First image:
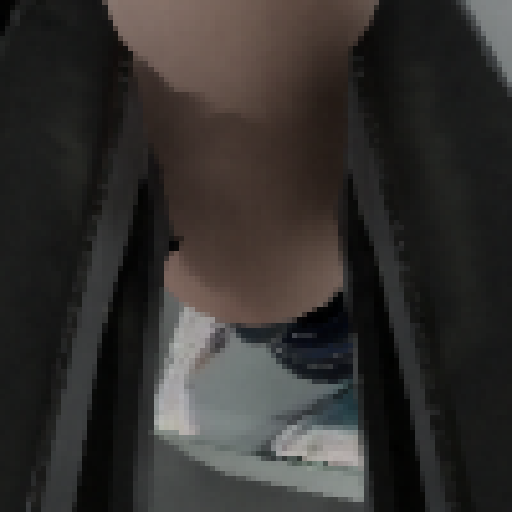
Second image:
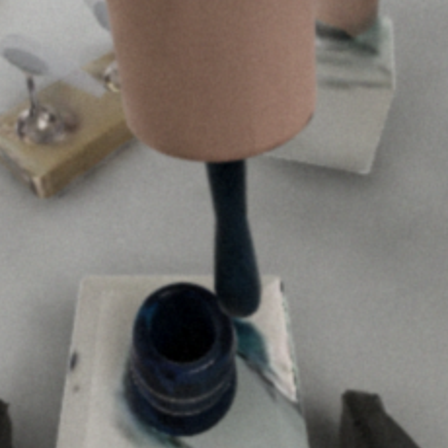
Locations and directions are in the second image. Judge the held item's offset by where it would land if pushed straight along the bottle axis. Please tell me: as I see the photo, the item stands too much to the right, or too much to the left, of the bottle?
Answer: Too much to the right

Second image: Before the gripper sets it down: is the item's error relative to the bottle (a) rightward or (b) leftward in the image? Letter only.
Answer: a

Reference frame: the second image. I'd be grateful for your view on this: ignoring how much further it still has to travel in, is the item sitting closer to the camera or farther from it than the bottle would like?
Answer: closer

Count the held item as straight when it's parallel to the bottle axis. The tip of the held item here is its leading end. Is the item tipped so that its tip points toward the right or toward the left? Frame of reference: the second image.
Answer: Its tip points toward the right.

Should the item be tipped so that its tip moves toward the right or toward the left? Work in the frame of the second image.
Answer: Its tip should move toward the left.

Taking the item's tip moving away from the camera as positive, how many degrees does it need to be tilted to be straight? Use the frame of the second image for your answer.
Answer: 9°
